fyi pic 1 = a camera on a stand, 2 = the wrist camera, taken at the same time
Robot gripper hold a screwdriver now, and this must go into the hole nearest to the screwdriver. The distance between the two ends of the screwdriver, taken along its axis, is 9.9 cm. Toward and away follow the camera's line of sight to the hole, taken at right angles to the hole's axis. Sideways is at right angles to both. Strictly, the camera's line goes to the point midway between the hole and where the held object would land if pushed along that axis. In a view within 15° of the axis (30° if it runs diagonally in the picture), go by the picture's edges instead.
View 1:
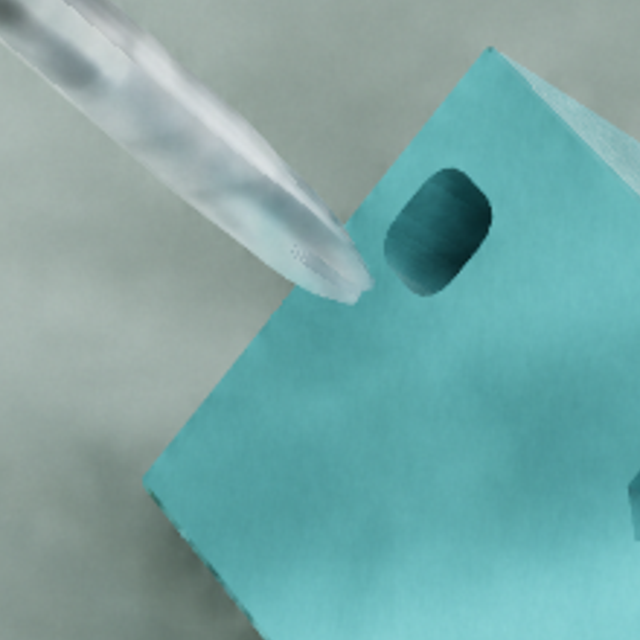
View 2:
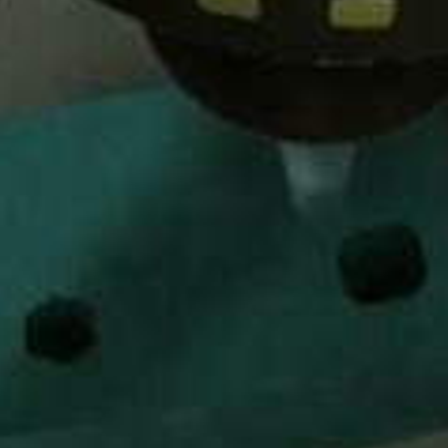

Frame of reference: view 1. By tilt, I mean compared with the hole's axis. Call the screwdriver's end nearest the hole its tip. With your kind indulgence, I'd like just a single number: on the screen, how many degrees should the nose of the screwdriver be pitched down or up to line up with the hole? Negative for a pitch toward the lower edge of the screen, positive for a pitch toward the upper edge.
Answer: +9.2°

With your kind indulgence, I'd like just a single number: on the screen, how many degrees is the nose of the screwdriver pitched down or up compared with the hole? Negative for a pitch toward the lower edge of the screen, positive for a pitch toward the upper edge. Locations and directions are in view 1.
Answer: -9.2°

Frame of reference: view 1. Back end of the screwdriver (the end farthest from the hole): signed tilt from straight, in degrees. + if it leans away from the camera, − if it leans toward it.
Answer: 7.4°

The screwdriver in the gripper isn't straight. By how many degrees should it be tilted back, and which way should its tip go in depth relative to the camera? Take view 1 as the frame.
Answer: 7.4°, tip away from the camera

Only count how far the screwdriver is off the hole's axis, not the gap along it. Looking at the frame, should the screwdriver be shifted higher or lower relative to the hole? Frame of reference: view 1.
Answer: Higher

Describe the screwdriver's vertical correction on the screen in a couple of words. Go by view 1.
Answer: Move it up

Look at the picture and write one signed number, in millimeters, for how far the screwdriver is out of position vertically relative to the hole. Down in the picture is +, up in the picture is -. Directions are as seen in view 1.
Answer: +5.4 mm

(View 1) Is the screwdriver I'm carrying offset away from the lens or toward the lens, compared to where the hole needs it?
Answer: It's offset toward the lens.

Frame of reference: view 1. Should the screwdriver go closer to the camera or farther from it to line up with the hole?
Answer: Farther
